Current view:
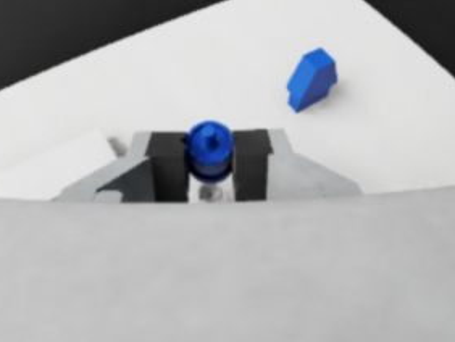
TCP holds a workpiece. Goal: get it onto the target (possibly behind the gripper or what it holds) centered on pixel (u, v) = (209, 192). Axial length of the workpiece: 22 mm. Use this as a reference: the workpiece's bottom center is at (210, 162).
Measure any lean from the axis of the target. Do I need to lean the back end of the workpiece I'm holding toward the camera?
No.
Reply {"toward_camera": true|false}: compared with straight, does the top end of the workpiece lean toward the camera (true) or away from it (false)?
{"toward_camera": true}
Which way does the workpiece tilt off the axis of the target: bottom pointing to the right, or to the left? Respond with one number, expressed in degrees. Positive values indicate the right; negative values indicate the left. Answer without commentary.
1
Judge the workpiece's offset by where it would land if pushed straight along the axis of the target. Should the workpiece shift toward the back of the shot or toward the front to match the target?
Toward the front
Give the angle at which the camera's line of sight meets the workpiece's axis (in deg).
22°
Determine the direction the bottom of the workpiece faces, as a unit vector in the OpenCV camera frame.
[-0.03, 0.53, 0.85]
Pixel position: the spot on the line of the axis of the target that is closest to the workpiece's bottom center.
(208, 168)
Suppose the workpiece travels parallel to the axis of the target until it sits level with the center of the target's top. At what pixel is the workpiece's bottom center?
(211, 186)
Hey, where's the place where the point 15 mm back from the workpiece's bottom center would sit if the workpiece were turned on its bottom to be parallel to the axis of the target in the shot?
(210, 133)
